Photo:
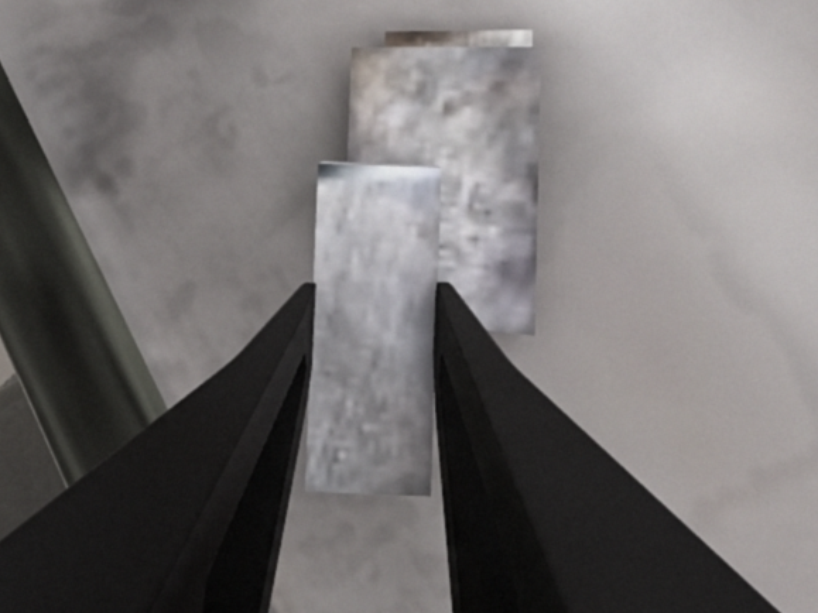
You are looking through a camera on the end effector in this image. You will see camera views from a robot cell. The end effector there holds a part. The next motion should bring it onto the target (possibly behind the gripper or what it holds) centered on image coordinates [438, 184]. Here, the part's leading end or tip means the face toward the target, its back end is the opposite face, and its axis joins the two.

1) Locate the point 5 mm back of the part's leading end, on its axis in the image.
[374, 322]
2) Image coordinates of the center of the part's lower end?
[374, 314]
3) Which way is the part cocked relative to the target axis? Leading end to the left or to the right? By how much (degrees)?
11° left
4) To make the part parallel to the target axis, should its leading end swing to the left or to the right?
right
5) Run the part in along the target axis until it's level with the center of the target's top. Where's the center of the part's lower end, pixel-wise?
[383, 299]
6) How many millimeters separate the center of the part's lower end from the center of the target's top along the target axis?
Unclear from nearly end-on: about 6 to 20 mm. A look from the side would help.
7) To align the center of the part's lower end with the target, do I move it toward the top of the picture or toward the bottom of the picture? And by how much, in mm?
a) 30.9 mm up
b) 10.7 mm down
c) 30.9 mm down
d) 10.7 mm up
a
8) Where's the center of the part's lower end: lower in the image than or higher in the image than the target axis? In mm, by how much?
30.9 mm lower
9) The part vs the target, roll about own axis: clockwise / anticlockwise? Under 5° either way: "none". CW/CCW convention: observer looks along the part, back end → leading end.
none
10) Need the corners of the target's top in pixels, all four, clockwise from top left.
[350, 46], [542, 45], [536, 337], [340, 315]
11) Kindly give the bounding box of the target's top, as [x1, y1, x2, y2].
[340, 45, 542, 337]
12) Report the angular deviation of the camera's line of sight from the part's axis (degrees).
21
